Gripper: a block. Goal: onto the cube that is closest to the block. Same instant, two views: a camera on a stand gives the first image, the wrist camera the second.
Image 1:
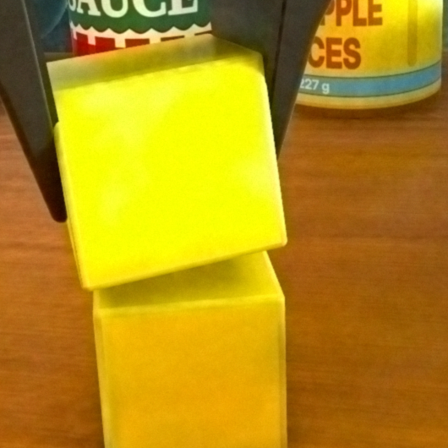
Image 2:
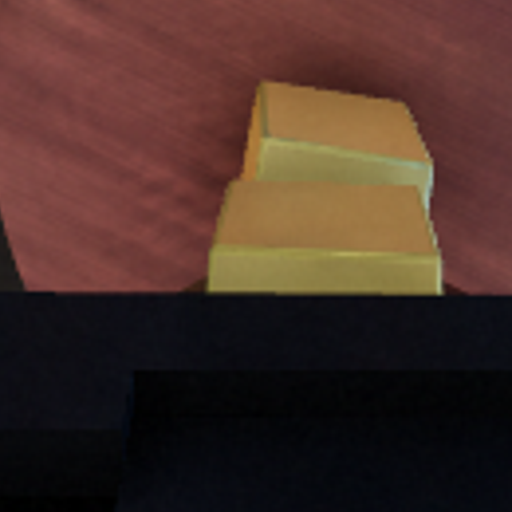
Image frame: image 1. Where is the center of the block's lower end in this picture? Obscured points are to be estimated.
[168, 237]

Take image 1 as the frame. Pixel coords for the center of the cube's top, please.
[181, 257]

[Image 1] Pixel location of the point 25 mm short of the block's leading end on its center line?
[144, 85]

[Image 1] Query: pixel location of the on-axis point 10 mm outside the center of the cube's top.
[177, 201]

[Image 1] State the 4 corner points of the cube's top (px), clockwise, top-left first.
[93, 225], [252, 212], [287, 296], [91, 314]

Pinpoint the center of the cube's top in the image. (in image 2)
[333, 244]

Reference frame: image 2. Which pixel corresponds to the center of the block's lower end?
[320, 281]

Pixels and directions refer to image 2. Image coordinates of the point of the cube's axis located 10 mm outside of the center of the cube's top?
[339, 277]

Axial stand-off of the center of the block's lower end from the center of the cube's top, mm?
5.4 mm

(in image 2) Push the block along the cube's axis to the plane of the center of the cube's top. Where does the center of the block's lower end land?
[318, 263]

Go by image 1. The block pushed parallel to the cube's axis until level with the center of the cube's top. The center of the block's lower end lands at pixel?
[170, 268]

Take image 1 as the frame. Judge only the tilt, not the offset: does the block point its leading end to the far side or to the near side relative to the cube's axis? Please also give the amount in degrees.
near side, 5°

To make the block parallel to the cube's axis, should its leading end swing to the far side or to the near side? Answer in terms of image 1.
far side

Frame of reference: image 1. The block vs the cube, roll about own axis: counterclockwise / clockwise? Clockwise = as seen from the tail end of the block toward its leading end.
counterclockwise

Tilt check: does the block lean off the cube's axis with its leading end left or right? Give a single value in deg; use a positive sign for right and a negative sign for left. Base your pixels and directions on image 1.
6

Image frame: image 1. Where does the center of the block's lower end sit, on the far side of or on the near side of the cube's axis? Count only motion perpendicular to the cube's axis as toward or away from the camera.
near side

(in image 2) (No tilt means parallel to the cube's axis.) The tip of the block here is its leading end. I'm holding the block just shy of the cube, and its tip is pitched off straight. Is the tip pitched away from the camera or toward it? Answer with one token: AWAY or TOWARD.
AWAY
